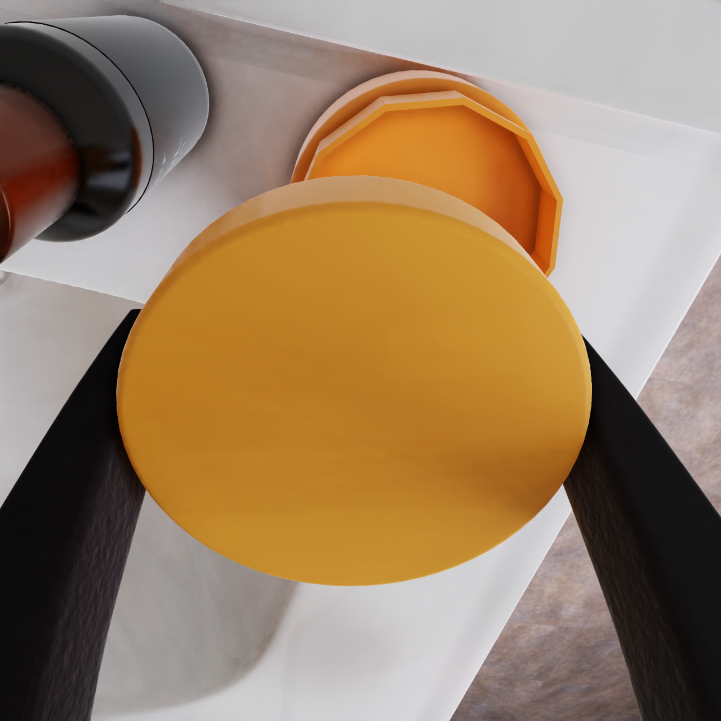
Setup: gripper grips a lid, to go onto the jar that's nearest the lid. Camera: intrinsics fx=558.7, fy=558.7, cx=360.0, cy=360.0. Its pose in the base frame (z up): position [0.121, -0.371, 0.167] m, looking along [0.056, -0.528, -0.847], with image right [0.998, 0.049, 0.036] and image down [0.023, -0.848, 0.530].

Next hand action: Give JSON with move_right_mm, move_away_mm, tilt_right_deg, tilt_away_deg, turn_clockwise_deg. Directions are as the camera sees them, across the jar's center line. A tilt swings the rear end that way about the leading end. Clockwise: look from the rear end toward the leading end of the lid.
{"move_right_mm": 20.2, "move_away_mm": -4.4, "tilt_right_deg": 0, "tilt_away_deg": 1, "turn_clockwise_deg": 0}
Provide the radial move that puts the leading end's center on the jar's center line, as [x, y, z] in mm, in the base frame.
[18.4, 9.4, 0.0]
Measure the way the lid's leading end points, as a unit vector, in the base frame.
[0.01, -0.01, -1.00]
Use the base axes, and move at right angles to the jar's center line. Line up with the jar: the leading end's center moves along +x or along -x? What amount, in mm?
+x, 18.4 mm
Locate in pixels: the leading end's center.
(354, 381)
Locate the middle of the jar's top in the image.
(426, 245)
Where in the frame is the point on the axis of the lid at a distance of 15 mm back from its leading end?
(356, 434)
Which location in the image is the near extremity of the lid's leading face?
(301, 179)
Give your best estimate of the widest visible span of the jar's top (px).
278 px
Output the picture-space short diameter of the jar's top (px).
253 px
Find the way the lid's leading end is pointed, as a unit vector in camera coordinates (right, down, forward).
[-0.03, -0.52, 0.85]
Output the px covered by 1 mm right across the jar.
4.1
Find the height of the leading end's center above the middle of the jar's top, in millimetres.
46.2 mm
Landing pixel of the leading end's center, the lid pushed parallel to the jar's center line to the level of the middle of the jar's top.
(349, 278)
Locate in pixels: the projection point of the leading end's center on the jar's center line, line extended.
(462, 339)
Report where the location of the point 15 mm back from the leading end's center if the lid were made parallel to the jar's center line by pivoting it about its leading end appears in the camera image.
(357, 435)
